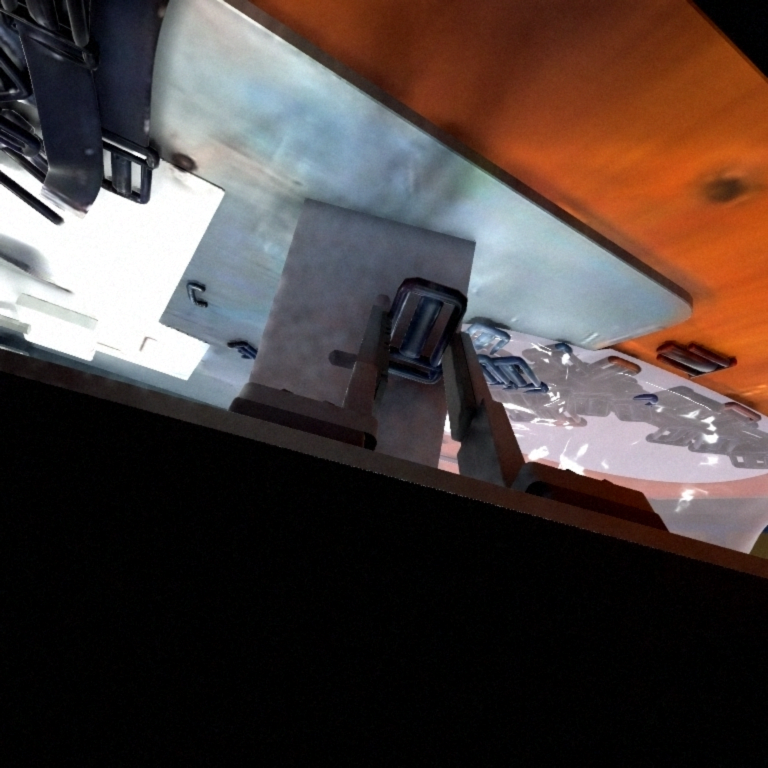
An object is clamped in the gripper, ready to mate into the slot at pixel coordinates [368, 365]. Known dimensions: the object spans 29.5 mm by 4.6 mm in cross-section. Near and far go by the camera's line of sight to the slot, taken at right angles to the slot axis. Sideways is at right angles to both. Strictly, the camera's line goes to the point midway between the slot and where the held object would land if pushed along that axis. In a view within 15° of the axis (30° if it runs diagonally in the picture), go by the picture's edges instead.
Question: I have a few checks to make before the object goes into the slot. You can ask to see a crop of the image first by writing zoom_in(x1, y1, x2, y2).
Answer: zoom_in(300, 240, 530, 470)
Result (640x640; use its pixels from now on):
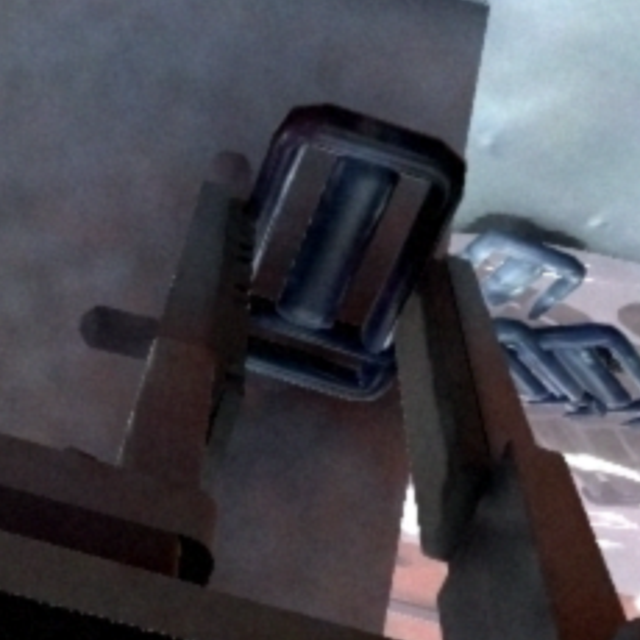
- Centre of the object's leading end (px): (278, 374)
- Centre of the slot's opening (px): (189, 348)
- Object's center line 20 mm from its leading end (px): (322, 270)
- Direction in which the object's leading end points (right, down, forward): [-0.26, 0.65, 0.71]
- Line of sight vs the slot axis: 21°
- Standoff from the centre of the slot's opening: 3.6 mm
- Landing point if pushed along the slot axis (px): (274, 382)

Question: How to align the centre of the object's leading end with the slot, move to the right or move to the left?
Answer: Left

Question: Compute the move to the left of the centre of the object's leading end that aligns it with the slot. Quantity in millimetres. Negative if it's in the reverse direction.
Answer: 12.8

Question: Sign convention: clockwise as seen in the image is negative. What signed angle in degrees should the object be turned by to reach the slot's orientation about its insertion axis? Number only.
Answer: 2

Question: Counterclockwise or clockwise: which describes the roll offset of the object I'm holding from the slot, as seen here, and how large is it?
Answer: Clockwise, 2°.

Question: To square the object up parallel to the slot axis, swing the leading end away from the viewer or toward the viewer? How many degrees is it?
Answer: 25° away

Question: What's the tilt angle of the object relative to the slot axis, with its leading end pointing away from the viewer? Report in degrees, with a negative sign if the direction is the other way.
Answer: -25

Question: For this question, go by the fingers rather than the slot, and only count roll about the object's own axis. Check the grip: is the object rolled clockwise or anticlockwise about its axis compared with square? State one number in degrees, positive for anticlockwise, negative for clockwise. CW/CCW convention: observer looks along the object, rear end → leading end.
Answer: -1
